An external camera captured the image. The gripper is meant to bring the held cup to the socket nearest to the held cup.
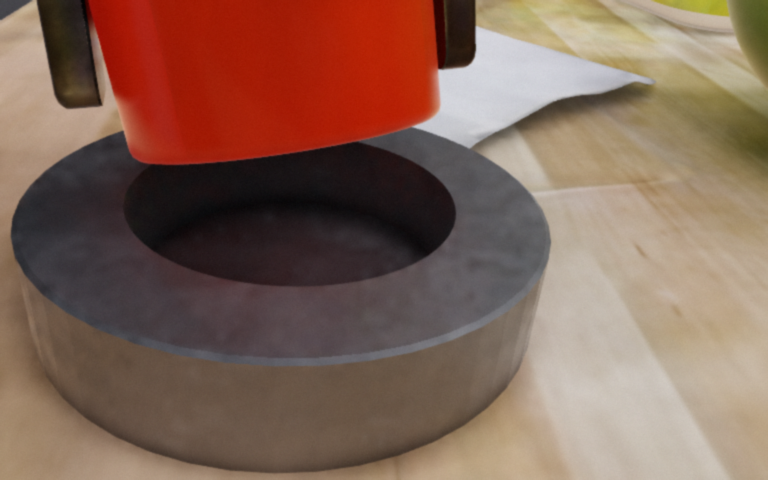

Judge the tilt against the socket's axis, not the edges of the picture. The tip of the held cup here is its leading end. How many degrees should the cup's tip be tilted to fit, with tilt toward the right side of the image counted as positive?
-11°
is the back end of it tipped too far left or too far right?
left
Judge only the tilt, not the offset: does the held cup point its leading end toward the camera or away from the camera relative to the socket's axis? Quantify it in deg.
Toward, 16°
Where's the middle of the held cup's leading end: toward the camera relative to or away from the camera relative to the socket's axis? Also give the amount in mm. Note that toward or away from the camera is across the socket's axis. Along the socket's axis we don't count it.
Away, 4 mm
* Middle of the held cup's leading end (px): [290, 134]
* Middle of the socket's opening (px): [295, 195]
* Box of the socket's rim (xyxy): [123, 134, 455, 286]
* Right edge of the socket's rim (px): [453, 199]
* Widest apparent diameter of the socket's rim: 332 px
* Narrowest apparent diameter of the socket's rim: 152 px
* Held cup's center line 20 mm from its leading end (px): [271, 28]
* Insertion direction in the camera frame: [-0.08, 0.86, 0.50]
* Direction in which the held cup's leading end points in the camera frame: [0.13, 0.95, 0.27]
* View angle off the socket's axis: 63°
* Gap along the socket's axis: 11 mm
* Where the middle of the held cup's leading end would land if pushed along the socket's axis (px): [289, 185]
